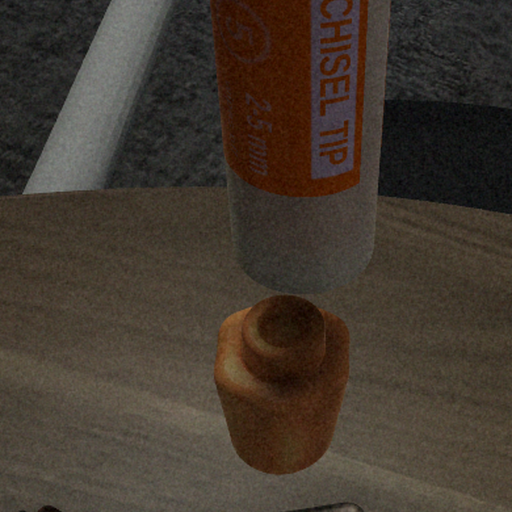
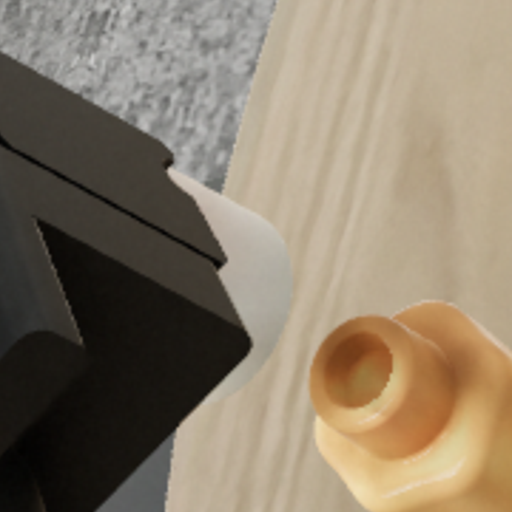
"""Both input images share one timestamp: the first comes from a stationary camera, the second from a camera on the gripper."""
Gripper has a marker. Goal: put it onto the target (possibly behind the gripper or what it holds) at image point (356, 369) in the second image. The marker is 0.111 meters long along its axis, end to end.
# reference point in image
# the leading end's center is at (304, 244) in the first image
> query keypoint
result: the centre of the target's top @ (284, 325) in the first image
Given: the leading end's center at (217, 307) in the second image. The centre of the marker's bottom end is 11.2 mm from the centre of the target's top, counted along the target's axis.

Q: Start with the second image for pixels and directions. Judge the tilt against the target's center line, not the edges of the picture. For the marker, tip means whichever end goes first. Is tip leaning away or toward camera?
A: toward

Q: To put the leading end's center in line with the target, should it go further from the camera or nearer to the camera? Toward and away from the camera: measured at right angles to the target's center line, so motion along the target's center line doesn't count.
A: Nearer

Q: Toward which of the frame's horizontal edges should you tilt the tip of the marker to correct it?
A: Toward the bottom edge
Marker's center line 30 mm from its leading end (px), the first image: (302, 44)
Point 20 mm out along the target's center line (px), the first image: (285, 228)
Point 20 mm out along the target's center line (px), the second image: (192, 261)
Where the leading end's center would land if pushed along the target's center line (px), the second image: (306, 365)
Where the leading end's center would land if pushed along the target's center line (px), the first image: (302, 295)

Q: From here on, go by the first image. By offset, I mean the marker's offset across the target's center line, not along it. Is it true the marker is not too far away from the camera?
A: No

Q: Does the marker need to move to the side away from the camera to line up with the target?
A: No
